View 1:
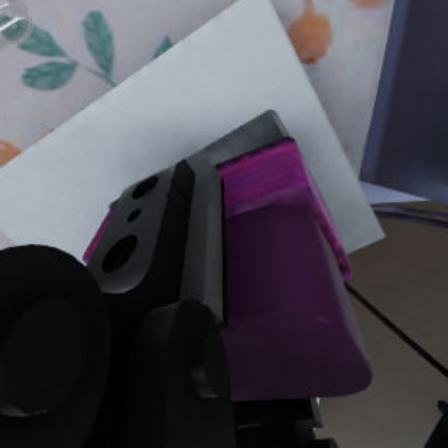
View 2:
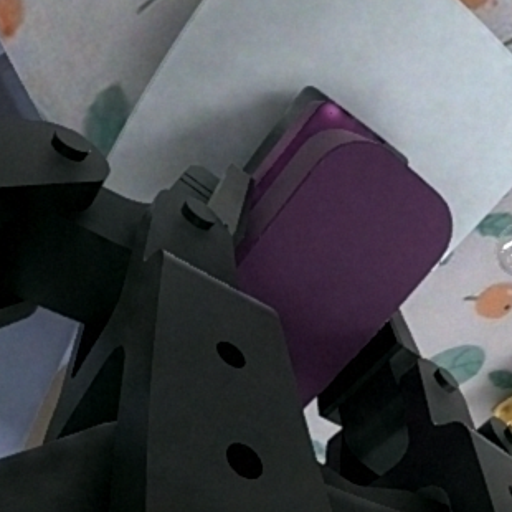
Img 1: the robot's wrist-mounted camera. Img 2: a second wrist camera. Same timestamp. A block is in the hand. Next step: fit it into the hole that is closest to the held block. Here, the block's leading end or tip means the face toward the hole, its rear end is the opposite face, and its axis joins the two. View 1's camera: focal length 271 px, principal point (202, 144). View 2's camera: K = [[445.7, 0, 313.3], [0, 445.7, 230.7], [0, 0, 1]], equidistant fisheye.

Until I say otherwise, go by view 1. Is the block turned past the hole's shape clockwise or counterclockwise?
clockwise

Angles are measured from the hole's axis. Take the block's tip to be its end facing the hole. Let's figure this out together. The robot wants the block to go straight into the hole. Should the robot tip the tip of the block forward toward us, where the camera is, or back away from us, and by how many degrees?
Back away from us, 9 degrees.

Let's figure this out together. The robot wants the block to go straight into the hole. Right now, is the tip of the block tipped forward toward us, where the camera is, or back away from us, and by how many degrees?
Forward toward us, 9 degrees.

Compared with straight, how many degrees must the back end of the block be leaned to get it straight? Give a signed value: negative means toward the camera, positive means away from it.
-9°

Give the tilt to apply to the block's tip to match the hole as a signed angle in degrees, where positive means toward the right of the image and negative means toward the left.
-8°

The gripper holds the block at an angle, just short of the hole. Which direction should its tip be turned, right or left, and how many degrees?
Left, 8 degrees

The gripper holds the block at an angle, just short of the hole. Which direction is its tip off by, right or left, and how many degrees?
Right, 8 degrees
